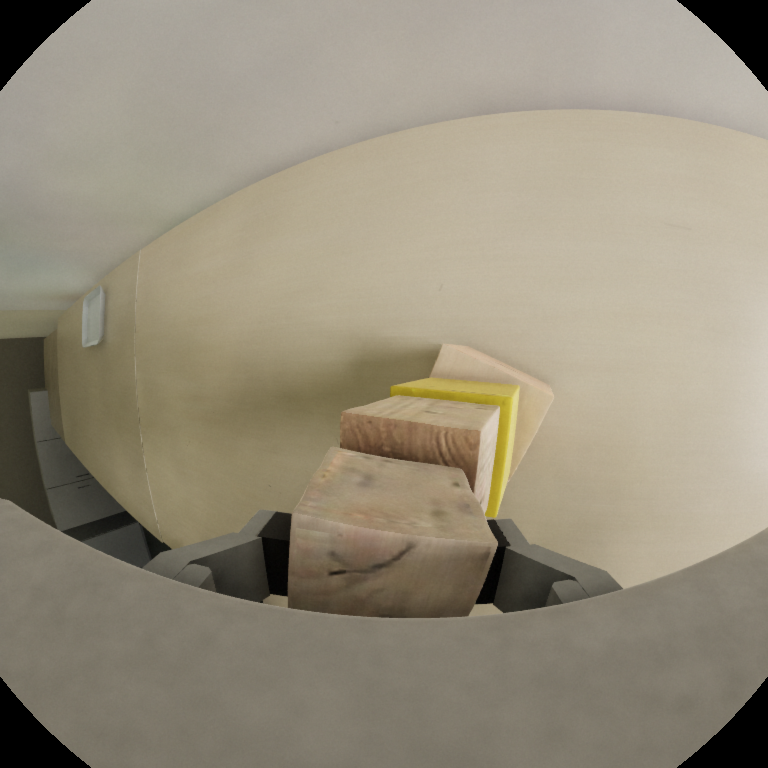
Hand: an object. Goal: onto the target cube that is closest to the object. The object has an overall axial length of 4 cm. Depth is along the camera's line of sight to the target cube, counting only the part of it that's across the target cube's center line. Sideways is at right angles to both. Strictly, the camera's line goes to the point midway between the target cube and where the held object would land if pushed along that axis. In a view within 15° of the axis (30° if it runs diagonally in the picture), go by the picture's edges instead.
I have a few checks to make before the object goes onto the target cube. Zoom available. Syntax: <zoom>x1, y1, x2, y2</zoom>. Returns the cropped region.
<zoom>120, 320, 530, 730</zoom>
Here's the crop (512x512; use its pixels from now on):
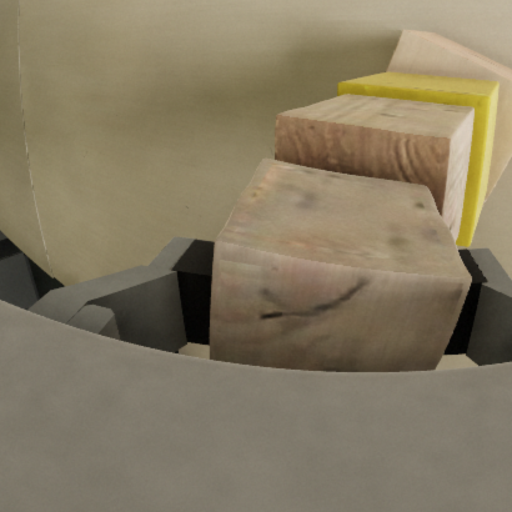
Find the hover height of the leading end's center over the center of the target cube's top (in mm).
12 mm
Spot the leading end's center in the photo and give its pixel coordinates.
[331, 243]
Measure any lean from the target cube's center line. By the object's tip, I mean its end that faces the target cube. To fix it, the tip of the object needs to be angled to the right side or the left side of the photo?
It needs to be angled to the right side.
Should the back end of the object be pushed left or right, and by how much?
Left, 20°
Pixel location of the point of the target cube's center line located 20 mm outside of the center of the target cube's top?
[315, 244]
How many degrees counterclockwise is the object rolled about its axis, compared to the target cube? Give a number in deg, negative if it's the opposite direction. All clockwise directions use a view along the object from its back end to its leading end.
-8
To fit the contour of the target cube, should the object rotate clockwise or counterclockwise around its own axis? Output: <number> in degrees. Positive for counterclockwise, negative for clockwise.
8
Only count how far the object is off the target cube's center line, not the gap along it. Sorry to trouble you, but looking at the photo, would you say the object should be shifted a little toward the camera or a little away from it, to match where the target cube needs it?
toward
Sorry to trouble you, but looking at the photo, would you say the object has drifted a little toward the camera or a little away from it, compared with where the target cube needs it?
away
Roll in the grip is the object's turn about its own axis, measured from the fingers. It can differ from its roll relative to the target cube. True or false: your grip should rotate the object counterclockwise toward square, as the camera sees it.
True
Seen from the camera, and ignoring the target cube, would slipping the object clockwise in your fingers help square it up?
No
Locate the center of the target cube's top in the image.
[350, 213]
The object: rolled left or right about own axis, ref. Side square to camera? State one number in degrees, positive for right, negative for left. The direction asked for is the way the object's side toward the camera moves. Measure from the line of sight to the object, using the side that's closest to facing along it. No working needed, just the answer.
7
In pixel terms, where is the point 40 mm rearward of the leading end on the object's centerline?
[325, 357]
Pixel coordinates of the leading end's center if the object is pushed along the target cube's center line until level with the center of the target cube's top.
[350, 226]
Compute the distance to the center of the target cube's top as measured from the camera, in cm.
11.5 cm
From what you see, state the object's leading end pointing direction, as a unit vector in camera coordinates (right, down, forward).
[0.03, -0.13, 0.99]
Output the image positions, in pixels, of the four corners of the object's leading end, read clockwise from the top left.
[263, 156], [428, 184], [390, 312], [246, 290]
